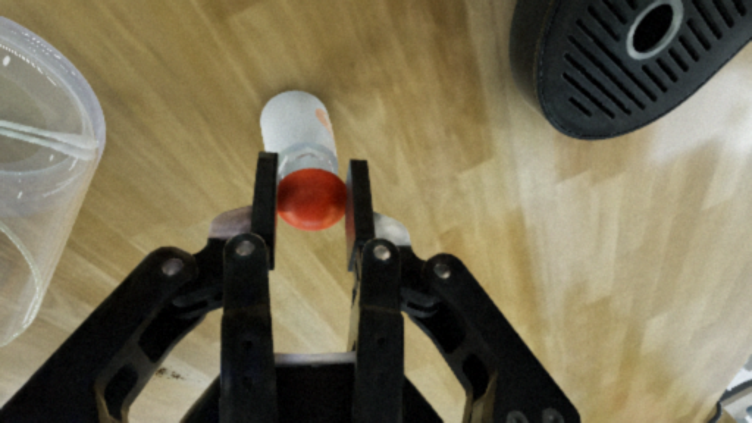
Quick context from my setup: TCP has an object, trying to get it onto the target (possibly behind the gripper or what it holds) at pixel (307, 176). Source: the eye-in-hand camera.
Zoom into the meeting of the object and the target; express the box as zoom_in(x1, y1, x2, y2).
zoom_in(230, 120, 380, 270)
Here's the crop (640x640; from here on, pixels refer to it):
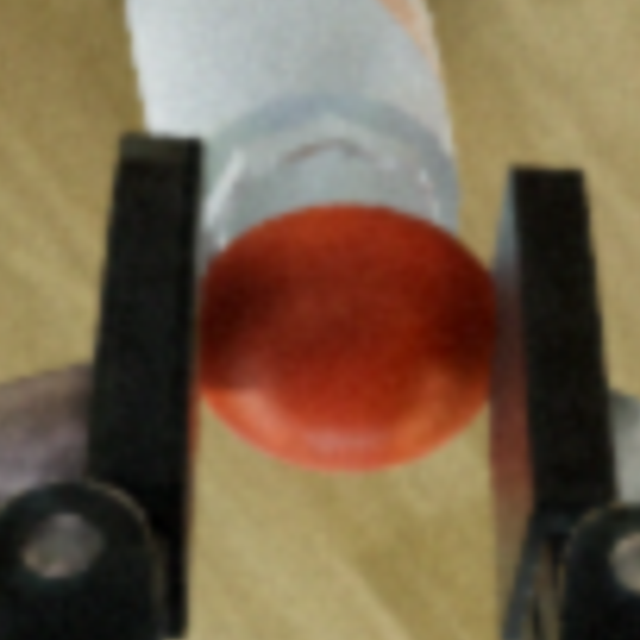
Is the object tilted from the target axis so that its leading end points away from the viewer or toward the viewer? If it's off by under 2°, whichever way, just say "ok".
ok
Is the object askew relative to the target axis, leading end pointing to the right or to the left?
Right
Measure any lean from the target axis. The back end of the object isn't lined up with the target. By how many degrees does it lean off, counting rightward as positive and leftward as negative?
-7°
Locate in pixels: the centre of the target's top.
(327, 240)
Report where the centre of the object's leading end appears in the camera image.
(348, 327)
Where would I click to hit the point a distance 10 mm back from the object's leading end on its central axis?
(350, 398)
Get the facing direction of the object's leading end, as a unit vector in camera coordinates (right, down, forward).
[-0.13, -0.66, 0.74]
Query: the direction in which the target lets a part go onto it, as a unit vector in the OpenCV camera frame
[-0.25, -0.64, 0.73]
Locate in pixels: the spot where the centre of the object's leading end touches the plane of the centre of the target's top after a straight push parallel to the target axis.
(332, 254)
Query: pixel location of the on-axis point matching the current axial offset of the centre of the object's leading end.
(342, 313)
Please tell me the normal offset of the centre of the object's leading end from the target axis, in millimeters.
1.8 mm
